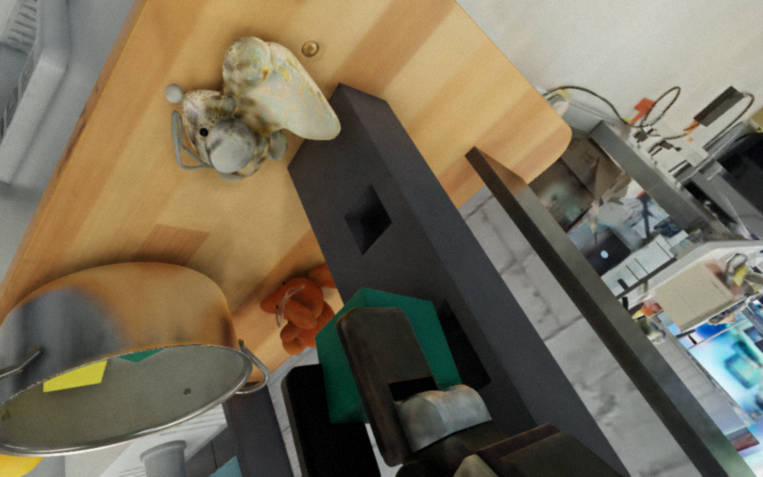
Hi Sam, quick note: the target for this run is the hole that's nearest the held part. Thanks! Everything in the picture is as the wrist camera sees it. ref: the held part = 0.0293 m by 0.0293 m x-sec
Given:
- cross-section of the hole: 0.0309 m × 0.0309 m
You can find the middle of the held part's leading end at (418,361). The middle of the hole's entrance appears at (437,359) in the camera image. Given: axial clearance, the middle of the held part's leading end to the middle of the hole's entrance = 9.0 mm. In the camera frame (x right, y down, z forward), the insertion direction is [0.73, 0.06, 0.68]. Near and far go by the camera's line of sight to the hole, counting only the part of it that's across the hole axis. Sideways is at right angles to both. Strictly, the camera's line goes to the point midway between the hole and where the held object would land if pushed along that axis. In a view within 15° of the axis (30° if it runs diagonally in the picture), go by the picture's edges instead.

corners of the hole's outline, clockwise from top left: (393,342), (445,297), (492,381), (429,421)
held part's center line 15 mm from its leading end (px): (383,358)
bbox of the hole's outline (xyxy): [393, 297, 492, 421]
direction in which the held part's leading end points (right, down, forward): [0.79, 0.23, 0.57]
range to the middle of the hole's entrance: 15.5 cm
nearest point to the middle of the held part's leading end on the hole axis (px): (420,363)
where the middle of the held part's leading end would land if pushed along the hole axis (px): (435,358)
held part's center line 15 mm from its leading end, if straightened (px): (386,368)
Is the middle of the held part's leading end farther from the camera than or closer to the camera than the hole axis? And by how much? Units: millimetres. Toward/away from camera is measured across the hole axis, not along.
1 mm farther
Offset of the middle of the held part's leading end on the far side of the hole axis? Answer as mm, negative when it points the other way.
1
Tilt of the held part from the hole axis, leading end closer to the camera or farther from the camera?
closer
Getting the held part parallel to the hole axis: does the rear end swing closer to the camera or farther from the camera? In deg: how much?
3 deg closer
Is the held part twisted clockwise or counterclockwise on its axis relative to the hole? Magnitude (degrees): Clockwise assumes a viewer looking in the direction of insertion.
0 deg
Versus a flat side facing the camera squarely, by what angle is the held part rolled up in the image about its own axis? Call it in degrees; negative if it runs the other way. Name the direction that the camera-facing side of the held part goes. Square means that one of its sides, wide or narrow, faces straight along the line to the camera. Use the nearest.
31
